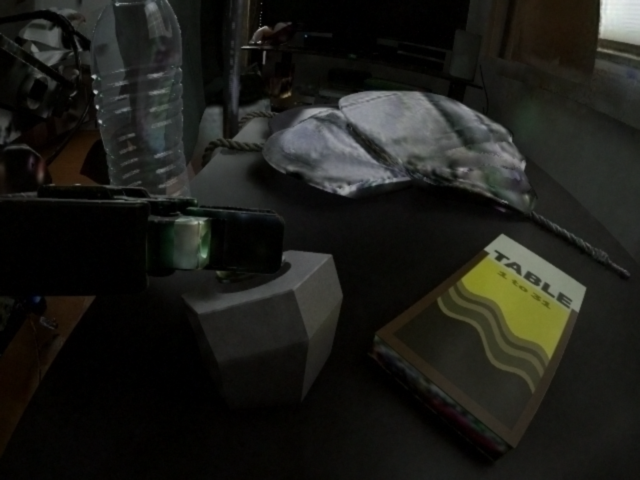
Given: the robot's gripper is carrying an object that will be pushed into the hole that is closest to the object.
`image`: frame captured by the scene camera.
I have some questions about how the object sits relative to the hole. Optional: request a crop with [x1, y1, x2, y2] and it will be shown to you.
[180, 200, 310, 330]
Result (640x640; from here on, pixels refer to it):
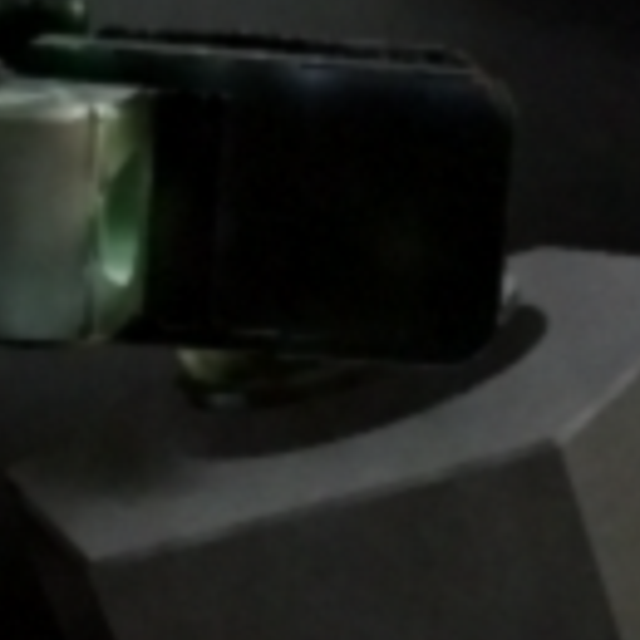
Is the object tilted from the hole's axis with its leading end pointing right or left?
Left
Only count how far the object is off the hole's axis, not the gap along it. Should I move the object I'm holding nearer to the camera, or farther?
I should move it nearer.
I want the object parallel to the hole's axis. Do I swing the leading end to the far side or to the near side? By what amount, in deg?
0.2° to the far side
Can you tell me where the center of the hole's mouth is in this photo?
[356, 375]
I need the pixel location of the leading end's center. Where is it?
[348, 348]
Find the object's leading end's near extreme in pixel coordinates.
[363, 393]
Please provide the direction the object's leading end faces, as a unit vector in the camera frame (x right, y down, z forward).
[0.23, 0.95, 0.20]
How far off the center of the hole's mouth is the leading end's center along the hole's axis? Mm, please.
1.8 mm
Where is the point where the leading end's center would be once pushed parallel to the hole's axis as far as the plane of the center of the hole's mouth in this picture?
[354, 367]
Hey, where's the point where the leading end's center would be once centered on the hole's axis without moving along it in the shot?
[350, 356]
